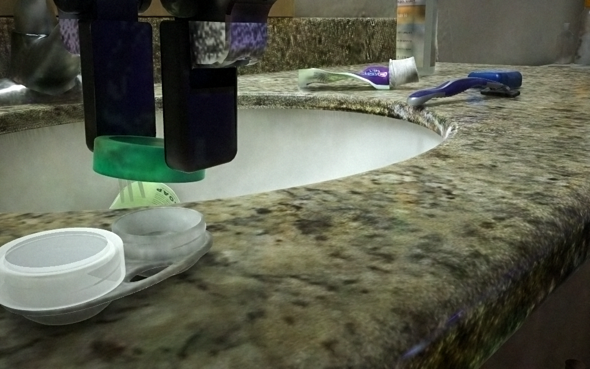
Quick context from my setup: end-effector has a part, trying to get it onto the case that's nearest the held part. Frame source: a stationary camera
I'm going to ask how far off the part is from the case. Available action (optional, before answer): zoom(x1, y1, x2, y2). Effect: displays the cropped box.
zoom(90, 90, 280, 280)
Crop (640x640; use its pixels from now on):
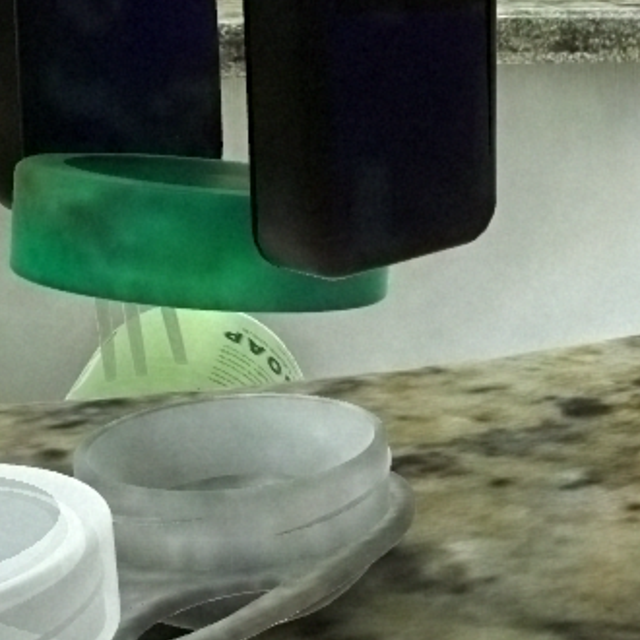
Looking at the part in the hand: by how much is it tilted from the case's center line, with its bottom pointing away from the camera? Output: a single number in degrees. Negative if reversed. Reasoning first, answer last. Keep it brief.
If it were straight, the part would be seen about 76° from end-on
It's seen about 81° from end-on
Its top leans 81 - 76 = 5° away from the camera, so its bottom points toward the camera
Answer: -5
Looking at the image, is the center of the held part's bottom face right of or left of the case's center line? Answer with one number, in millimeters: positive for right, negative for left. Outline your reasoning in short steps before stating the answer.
Bottom at [203, 280], case at [232, 439]
Gap along the axis ≈ 15.0 mm
Pushed straight on, it lands at [216, 448]
Its miss has a component of 16.5 px left
Scale that way ≈ 11.87 px/mm
Offset = 16.5 / 11.87 = 1.4 mm
Answer: -1.4
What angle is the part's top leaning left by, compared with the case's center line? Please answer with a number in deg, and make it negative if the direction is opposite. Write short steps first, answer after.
Bottom at [203, 280]
10 mm back along its center line: [212, 162]
If it were straight, that would be at [193, 163]
The difference has a component of 18.4 px right
At about 12.42 px/mm, that's 18.4 / 12.42 = 1.5 mm
Its top leans asin(1.5 / 10) = 9° that way, so its bottom points left
Answer: -9
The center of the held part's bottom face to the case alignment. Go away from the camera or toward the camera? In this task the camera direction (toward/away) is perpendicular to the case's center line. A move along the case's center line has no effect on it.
Away
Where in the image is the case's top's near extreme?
[237, 493]
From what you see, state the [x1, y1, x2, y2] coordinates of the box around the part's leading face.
[9, 251, 387, 314]
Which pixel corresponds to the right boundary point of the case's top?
[387, 425]
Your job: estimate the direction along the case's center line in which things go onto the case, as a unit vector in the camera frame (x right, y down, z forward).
[0.01, 0.96, 0.27]
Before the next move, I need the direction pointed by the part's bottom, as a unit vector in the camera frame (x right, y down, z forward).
[-0.11, 0.98, 0.15]
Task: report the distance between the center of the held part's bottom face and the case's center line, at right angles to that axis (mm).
2.4 mm
